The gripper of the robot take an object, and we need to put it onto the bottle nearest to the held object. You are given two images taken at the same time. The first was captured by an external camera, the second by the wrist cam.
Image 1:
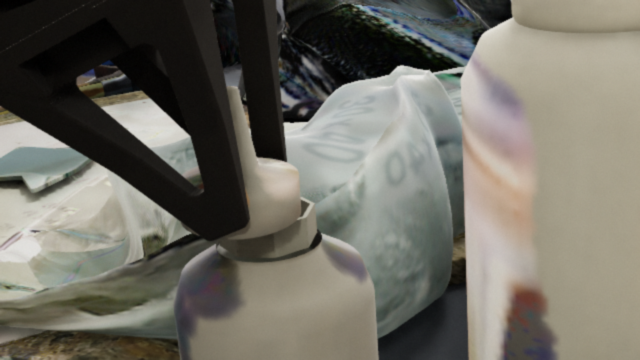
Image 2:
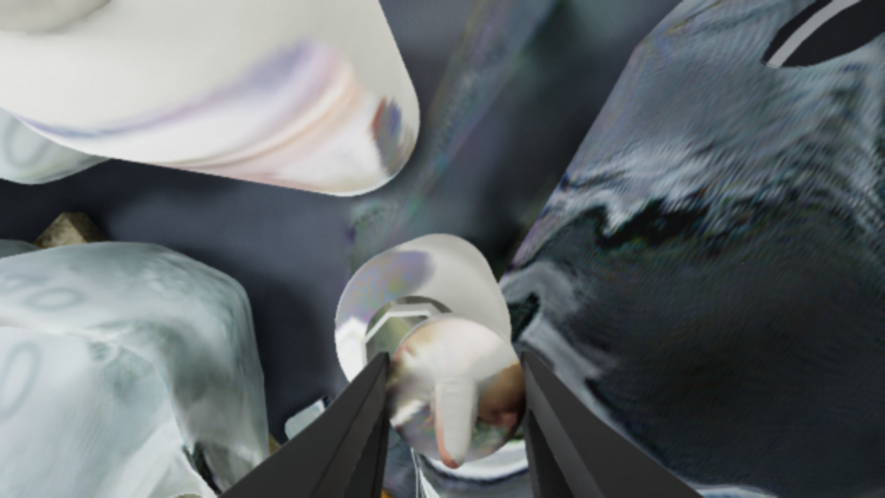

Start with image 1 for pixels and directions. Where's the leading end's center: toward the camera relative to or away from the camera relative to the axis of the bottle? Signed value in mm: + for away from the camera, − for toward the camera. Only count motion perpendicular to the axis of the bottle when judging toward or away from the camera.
-11.4

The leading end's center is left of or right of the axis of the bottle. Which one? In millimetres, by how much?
Left, 7.8 mm

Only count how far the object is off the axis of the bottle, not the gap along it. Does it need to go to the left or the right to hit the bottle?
right

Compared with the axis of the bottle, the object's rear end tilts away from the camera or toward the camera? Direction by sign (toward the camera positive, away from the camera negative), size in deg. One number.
1

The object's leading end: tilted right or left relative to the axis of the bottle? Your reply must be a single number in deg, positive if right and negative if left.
-1
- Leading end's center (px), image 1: (241, 216)
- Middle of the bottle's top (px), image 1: (265, 209)
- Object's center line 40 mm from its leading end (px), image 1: (230, 91)
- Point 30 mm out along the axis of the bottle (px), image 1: (256, 119)
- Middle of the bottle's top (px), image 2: (410, 360)
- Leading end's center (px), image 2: (455, 375)
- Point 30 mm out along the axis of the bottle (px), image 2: (392, 409)
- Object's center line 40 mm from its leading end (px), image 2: (453, 454)
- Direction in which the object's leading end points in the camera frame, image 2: [0.04, -0.05, 1.00]
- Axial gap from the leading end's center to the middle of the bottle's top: 2.8 mm
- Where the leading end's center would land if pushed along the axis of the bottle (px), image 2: (455, 371)
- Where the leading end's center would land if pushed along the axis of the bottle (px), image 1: (242, 225)
